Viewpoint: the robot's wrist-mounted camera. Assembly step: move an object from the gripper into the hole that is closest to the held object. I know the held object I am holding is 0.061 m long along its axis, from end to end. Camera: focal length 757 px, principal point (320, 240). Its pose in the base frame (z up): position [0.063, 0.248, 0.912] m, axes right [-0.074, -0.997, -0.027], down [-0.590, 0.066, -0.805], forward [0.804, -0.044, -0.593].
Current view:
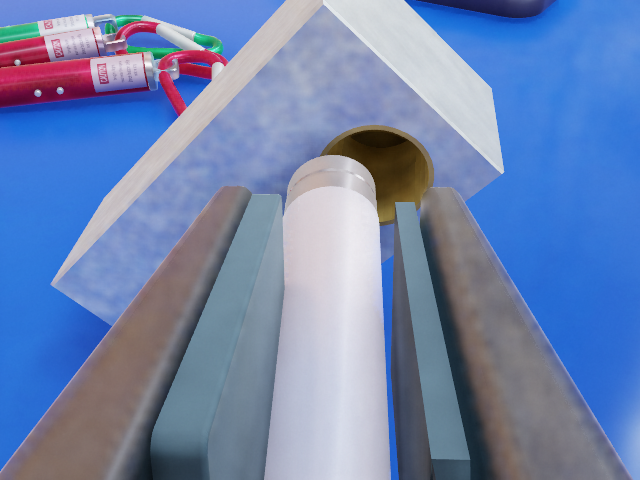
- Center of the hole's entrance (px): (373, 177)
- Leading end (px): (331, 185)
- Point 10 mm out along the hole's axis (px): (369, 215)
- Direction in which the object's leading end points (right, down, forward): [0.05, -0.64, 0.77]
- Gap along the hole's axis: 10 mm
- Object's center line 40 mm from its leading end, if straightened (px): (288, 410)
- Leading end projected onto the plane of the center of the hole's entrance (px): (338, 150)

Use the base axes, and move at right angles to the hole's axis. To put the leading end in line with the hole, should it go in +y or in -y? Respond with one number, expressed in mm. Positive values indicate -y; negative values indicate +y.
+5

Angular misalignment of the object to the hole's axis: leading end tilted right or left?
Left

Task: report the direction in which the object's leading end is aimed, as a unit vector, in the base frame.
[0.99, -0.13, 0.06]

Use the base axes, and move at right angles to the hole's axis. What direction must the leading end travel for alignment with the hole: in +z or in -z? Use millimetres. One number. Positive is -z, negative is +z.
+5

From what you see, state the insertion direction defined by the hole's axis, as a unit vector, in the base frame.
[0.98, -0.19, 0.00]

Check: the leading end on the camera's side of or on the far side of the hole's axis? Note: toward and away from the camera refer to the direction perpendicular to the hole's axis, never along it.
Camera's side

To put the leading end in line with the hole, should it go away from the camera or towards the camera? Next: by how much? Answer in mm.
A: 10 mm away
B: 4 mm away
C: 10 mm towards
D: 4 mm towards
B

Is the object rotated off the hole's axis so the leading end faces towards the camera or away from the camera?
Towards
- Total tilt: 5°
